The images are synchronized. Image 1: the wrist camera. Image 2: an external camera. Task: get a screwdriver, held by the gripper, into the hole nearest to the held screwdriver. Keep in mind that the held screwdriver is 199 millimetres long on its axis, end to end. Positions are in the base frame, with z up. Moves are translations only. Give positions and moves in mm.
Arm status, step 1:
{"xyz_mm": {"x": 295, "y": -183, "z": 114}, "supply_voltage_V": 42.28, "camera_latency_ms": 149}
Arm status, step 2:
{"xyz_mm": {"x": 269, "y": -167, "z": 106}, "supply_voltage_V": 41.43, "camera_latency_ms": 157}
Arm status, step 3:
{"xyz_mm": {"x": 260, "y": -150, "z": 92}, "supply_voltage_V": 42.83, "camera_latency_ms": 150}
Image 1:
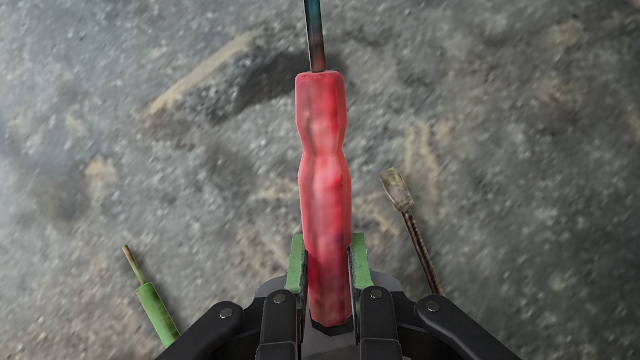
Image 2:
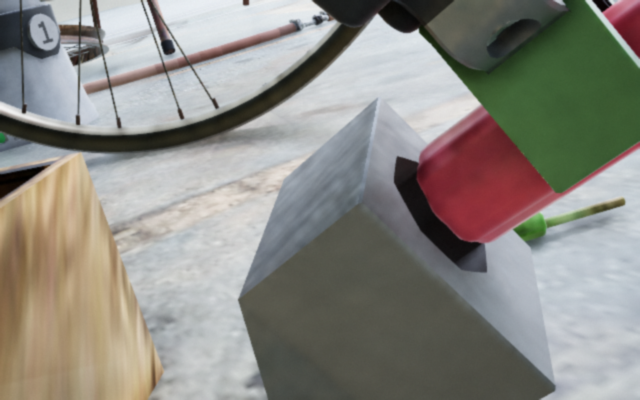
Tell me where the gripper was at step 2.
{"x": 269, "y": -167, "z": 106}

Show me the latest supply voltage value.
42.83 V

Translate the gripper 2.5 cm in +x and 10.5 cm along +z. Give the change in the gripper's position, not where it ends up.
{"x": 25, "y": 0, "z": 105}
